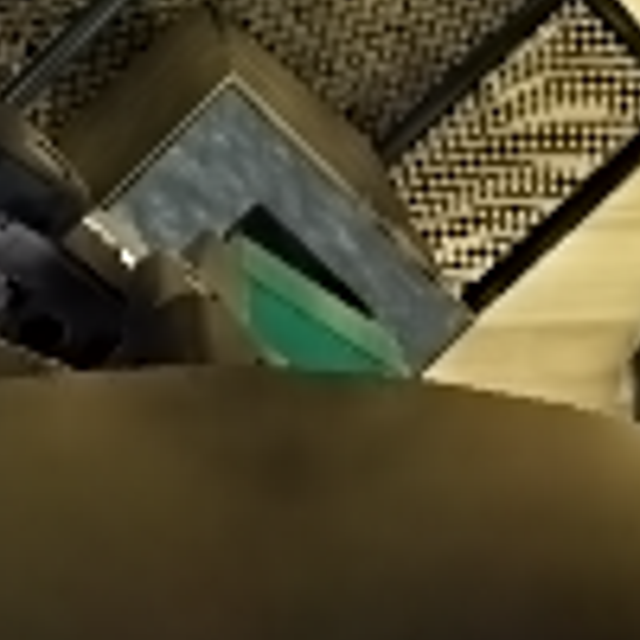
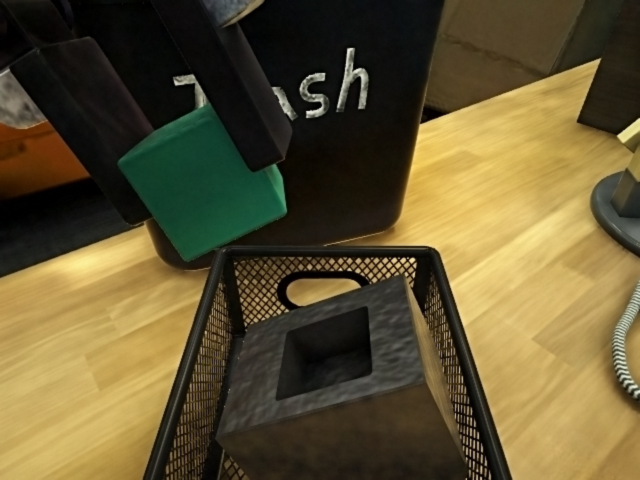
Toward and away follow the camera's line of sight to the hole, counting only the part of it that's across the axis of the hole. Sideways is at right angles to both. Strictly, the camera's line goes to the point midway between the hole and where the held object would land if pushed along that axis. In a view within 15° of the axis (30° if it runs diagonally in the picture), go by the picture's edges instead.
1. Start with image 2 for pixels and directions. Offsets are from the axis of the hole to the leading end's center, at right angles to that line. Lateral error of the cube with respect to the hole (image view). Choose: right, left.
Left
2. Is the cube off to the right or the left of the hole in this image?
The left
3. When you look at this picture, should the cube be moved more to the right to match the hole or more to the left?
right
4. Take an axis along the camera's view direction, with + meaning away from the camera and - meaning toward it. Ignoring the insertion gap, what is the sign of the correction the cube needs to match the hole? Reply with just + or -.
-
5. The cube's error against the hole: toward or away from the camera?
Away
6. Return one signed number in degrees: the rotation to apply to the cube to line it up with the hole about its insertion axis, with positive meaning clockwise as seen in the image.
10
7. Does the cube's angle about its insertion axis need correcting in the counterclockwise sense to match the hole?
No.
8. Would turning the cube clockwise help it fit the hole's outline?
Yes.
